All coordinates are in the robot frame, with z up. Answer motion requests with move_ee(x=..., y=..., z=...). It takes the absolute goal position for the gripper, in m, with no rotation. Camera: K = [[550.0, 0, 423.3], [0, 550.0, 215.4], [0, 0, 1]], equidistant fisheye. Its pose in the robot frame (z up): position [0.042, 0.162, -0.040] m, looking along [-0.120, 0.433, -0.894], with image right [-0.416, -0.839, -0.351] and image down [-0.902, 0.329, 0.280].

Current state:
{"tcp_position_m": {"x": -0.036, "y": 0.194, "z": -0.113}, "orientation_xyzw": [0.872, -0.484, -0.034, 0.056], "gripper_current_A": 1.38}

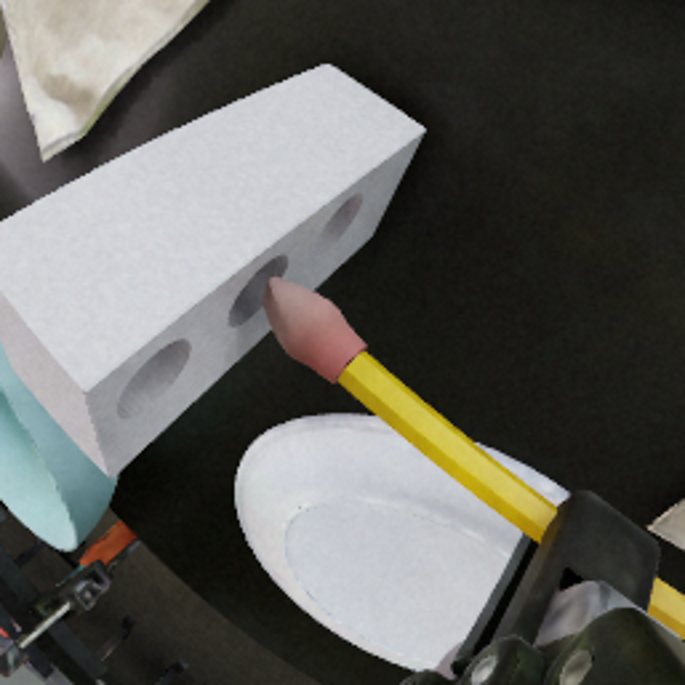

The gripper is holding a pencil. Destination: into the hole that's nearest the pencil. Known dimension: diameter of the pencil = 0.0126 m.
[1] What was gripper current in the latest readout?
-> 1.38 A
